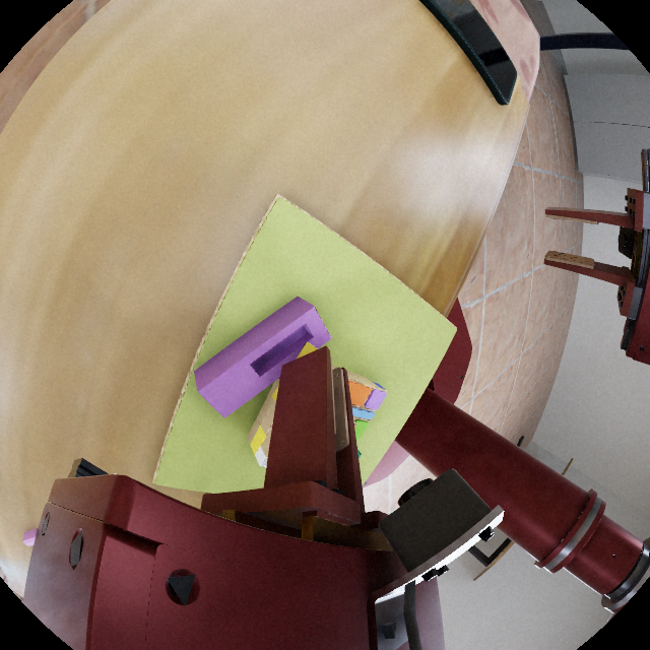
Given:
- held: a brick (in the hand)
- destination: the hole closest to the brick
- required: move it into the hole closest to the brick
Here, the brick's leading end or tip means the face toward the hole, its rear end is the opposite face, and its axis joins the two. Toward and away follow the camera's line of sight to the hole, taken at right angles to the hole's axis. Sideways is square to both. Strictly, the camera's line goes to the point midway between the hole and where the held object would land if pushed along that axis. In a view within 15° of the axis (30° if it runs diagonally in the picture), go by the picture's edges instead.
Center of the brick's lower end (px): (295, 372)

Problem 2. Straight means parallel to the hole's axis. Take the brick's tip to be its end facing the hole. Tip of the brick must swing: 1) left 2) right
2

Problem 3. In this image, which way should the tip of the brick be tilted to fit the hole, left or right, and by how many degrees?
Right, 2.9 degrees
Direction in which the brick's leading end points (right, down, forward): [-0.51, -0.28, 0.81]
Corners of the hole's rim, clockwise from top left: (249, 364), (305, 323), (313, 336), (259, 377)

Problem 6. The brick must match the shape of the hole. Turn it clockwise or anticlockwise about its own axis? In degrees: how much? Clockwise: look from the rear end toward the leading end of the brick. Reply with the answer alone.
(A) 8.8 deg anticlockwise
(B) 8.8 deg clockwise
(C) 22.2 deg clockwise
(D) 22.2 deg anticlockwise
C

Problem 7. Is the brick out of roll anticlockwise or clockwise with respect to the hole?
Anticlockwise

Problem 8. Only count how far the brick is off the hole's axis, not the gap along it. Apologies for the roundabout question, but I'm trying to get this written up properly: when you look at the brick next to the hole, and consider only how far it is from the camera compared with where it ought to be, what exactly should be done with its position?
Move it closer to the camera
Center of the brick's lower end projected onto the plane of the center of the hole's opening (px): (292, 369)
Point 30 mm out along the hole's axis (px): (309, 380)
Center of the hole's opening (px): (282, 350)
